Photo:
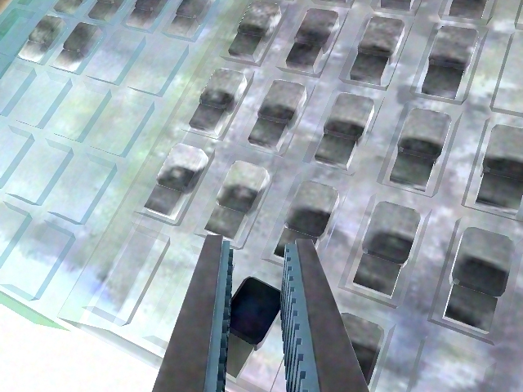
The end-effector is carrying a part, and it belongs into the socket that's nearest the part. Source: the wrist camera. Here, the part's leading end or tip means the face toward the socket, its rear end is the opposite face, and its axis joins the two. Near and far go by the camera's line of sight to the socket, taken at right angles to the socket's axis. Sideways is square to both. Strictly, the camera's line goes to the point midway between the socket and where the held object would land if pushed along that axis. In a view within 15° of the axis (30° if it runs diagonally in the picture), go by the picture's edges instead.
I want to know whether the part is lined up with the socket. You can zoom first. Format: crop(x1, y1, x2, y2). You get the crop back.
crop(150, 192, 350, 392)
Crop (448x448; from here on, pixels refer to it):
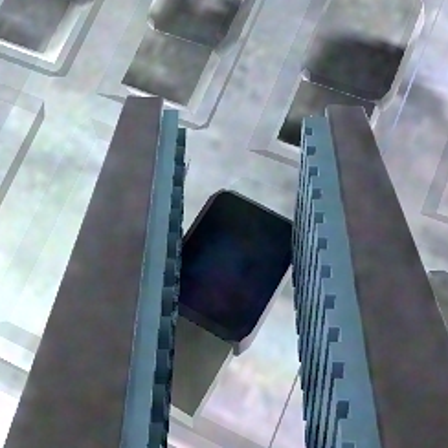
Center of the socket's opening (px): x=248, y=310
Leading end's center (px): x=210, y=310
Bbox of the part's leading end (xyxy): [120, 210, 298, 429]
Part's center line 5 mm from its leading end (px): x=210, y=296
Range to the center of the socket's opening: 14.2 cm
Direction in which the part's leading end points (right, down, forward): [-0.05, 0.63, 0.78]
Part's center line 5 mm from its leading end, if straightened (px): x=199, y=305
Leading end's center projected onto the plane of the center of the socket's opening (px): x=220, y=315
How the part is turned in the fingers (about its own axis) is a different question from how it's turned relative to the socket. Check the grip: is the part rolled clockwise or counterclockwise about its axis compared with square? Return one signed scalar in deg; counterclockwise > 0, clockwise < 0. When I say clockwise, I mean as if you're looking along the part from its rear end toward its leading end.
-29
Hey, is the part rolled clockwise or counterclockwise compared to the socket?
Clockwise
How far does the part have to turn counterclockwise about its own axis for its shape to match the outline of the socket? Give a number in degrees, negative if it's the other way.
+4
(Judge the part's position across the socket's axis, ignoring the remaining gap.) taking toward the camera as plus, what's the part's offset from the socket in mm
-3 mm
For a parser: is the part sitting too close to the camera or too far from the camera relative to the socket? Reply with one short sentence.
It is too far from the camera.
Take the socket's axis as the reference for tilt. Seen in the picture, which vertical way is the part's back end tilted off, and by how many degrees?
Up, 20°
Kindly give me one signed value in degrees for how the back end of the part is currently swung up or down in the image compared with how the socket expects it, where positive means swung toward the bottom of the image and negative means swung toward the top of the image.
-20°
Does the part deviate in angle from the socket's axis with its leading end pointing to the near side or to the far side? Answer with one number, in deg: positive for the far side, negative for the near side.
+8
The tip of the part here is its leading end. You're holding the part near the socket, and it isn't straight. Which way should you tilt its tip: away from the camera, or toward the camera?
toward
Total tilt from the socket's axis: 21°
